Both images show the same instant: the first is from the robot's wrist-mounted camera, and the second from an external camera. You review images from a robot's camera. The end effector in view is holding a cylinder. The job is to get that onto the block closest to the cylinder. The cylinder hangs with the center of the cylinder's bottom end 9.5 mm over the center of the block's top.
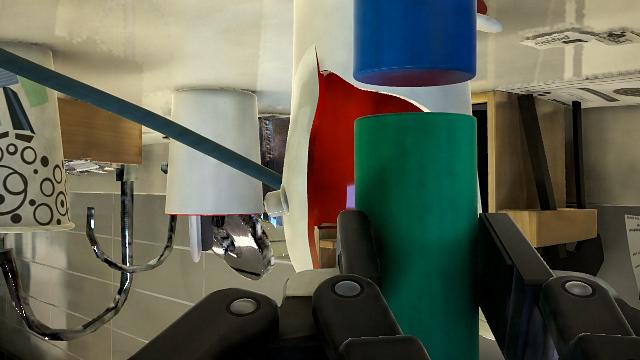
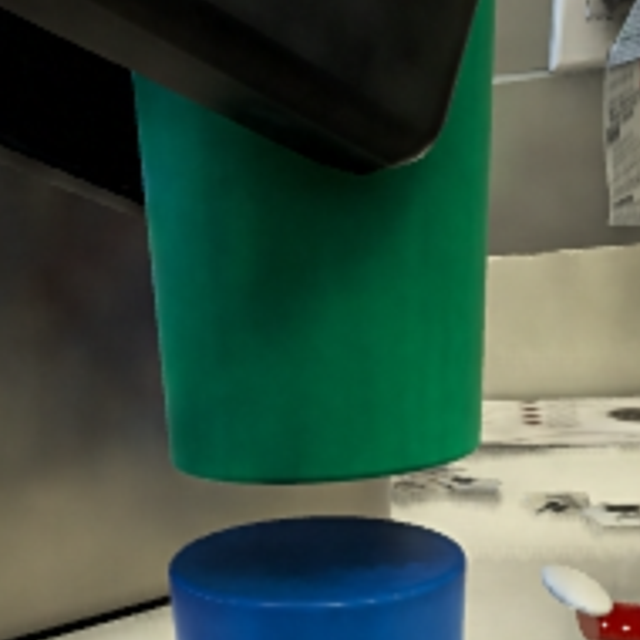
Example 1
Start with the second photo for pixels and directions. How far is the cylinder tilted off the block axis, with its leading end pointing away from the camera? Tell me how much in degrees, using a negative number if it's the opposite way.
0

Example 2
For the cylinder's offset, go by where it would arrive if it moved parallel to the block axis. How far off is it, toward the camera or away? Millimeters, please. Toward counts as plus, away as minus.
-1.3 mm

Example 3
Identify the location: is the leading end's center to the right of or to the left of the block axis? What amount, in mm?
1.0 mm right

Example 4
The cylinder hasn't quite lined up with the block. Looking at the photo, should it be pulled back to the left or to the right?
It should be pulled back to the left.
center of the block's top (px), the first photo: x=413, y=78
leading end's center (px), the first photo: x=414, y=118
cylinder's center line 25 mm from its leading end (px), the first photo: x=415, y=220
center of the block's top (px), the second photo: x=313, y=551
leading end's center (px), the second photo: x=321, y=454
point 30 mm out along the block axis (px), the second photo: x=304, y=225
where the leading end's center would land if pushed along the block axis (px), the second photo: x=323, y=547
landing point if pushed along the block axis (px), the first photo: x=414, y=79
